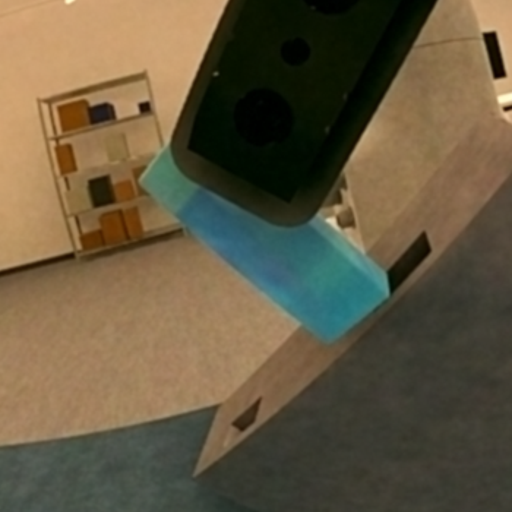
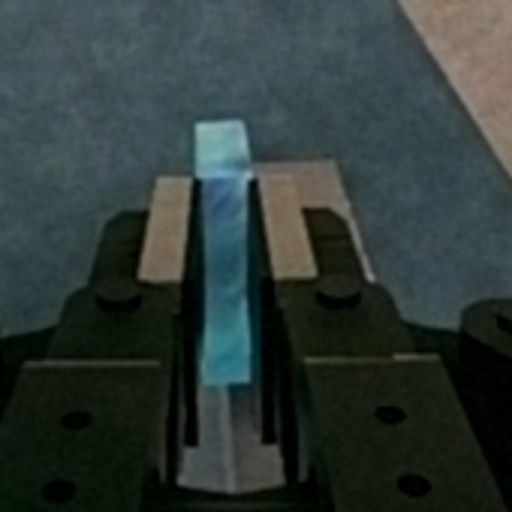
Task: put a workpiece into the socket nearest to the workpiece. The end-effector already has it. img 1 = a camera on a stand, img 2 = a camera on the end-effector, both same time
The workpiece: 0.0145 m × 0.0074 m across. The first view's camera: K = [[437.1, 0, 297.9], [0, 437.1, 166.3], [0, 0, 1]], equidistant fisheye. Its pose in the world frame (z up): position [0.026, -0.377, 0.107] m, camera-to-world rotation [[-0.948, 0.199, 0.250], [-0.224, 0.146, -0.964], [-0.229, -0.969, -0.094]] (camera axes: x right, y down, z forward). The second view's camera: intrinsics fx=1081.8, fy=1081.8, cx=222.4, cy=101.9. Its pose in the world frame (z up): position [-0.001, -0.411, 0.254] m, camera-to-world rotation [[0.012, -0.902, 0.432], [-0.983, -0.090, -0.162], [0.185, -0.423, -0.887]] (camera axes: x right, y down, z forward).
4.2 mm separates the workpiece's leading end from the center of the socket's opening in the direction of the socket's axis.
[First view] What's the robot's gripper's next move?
Tilt the workpiece's tail end 6.7° toward the bottom of the picture and 3.1° away from the viewer, pivoting on its leading end. Move the workpiece 9.9 mm toward the top of the picture and 4.6 mm away from the viewer. Then push it straight in.
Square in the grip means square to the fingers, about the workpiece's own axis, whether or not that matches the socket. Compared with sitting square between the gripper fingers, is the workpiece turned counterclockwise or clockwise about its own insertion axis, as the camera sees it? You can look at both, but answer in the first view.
Counterclockwise
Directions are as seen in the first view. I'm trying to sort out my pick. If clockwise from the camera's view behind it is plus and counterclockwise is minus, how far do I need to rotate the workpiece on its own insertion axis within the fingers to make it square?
4.0°
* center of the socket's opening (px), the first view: [399, 271]
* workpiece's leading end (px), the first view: [358, 310]
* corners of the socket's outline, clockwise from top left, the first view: [424, 229], [432, 251], [372, 313], [371, 287]
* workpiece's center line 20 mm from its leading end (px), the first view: [271, 236]
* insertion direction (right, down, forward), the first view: [0.81, 0.58, 0.06]
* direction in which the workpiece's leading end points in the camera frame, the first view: [0.74, 0.67, 0.10]
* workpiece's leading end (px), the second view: [223, 353]
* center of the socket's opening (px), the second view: [276, 398]
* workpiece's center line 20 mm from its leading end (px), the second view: [223, 261]
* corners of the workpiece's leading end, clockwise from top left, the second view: [198, 324], [241, 321], [249, 383], [204, 386]
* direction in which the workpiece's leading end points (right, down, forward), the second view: [0.00, 0.85, 0.53]
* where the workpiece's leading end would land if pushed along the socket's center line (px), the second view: [223, 373]
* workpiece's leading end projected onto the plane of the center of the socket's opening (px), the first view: [377, 321]
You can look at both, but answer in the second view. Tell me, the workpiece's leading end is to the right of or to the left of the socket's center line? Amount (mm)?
left, 8.9 mm
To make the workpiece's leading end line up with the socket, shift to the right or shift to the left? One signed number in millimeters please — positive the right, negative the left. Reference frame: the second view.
8.9
